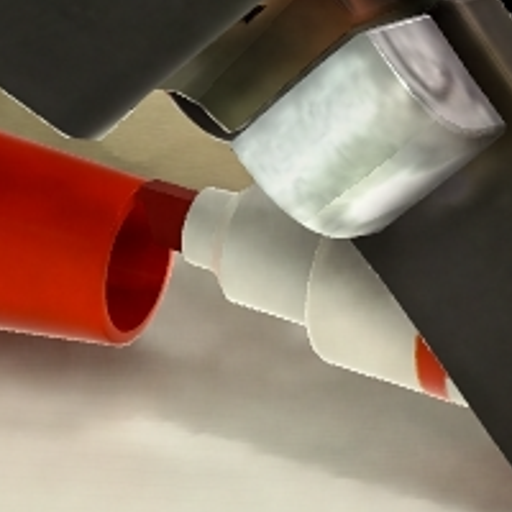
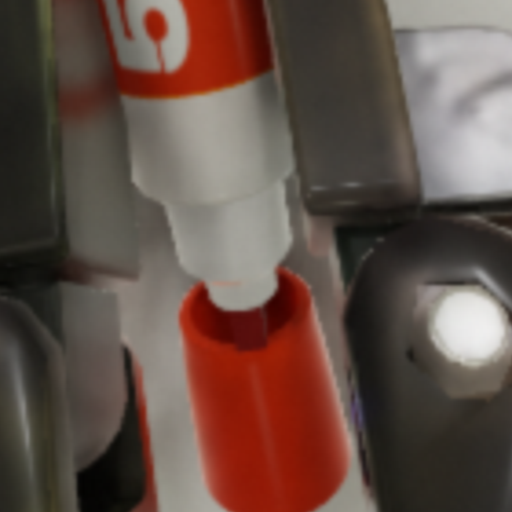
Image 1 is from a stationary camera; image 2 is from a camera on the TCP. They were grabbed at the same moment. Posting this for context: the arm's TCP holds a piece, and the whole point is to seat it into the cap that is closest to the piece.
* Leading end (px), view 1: [144, 198]
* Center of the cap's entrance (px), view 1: [138, 264]
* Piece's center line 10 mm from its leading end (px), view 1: [245, 227]
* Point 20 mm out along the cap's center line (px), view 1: [342, 313]
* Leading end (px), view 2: [252, 340]
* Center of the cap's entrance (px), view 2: [243, 304]
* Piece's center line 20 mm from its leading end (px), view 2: [218, 169]
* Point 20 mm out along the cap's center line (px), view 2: [210, 146]
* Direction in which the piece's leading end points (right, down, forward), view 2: [0.18, 0.92, 0.36]
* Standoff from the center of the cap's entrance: 0.4 mm
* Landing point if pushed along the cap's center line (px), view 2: [253, 343]
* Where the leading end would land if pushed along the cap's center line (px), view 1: [140, 197]
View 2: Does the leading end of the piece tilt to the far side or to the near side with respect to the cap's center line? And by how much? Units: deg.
3° to the near side
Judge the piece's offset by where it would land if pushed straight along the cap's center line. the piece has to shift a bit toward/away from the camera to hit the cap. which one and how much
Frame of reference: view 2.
away, 6.4 mm
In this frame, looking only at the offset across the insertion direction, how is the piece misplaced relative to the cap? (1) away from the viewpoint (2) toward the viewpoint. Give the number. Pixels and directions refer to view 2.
2
